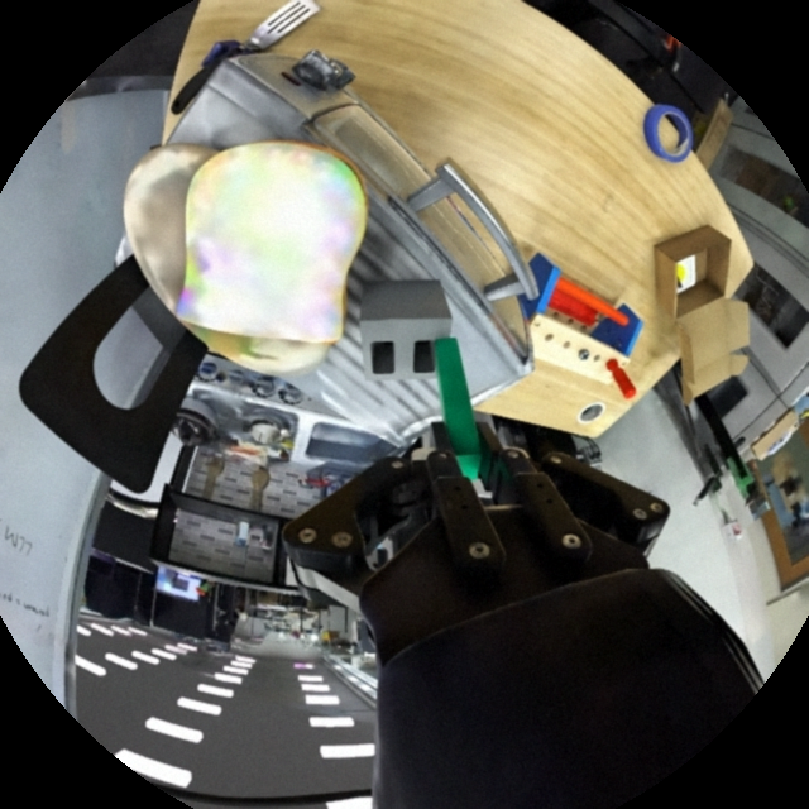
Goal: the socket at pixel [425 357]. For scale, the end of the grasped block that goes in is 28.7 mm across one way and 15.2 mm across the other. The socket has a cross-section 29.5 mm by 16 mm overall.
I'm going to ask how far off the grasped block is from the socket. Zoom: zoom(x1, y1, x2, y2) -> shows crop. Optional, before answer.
zoom(340, 300, 560, 520)
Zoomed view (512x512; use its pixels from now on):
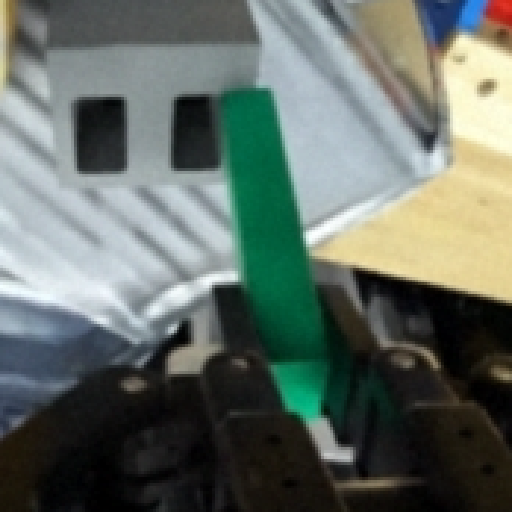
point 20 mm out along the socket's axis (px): [205, 180]
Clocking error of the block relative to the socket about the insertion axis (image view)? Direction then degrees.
CCW 7 deg
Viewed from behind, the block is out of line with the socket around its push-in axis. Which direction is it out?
Counterclockwise
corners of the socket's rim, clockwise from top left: [173, 95], [228, 94], [220, 169], [169, 171]
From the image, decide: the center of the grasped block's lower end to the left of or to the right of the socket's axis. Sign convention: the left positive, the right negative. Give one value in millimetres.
-14.7
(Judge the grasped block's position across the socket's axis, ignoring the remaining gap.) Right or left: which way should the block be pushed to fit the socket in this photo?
It should be pushed to the left.
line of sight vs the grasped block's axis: 41°
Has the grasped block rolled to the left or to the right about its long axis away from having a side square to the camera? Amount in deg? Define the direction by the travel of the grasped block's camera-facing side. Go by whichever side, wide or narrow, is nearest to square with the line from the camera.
right, 7°
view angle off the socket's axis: 41°
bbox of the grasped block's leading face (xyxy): [219, 86, 272, 163]
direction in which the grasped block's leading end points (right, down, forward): [-0.02, -0.76, 0.65]
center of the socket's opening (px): [198, 134]
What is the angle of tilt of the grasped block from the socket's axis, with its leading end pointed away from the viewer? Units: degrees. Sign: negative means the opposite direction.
0
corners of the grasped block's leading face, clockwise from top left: [219, 90], [272, 86], [271, 159], [223, 163]
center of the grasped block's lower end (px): [246, 126]
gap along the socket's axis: 0.9 mm
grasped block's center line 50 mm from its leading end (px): [269, 257]
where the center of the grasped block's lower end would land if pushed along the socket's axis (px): [246, 124]
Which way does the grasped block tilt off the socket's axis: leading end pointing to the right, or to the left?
right
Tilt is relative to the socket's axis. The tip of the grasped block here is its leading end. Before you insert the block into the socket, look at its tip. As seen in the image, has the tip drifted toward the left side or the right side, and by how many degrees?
The right side, 2 degrees
